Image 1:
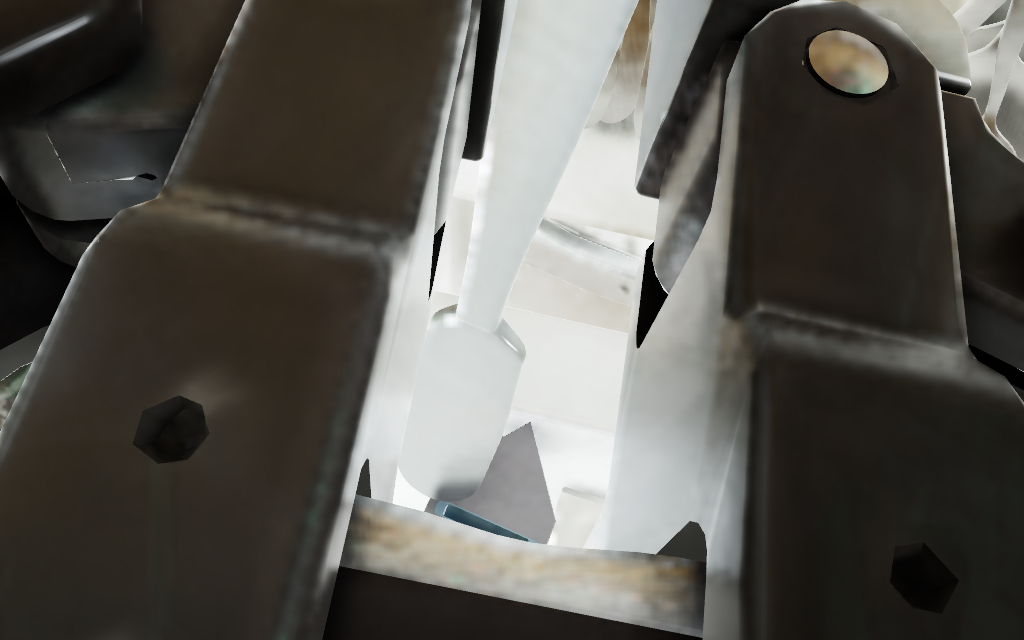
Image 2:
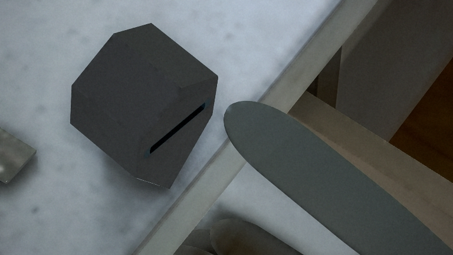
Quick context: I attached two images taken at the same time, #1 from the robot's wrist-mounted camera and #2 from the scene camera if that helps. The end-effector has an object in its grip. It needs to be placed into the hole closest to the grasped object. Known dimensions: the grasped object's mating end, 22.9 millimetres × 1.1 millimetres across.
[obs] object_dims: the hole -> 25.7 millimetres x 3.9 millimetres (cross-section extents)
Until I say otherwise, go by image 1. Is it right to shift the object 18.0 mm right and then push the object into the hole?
Yes. It's already straight, so go ahead.
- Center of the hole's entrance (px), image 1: (486,527)
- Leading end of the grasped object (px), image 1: (429,496)
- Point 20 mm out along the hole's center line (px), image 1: (497,506)
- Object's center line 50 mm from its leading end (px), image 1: (451,427)
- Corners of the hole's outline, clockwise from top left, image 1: (447,503), (529,539), (524,552), (442,515)
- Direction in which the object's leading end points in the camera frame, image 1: [-0.18, 0.49, 0.85]
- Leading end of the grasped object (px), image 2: (229,106)
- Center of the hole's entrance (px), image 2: (177,127)
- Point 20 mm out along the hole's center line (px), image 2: (224,165)
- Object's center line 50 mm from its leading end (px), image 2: (346,202)
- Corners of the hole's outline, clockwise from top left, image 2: (150,147), (205,101), (204,108), (149,154)
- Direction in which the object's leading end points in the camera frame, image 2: [-0.73, -0.60, 0.32]
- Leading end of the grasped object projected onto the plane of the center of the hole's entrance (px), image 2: (216,95)
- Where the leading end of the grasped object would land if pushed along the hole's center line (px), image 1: (427,502)
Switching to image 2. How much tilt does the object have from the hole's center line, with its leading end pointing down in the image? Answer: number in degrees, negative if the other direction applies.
-1
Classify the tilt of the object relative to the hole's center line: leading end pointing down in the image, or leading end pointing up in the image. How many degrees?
Up, 1°
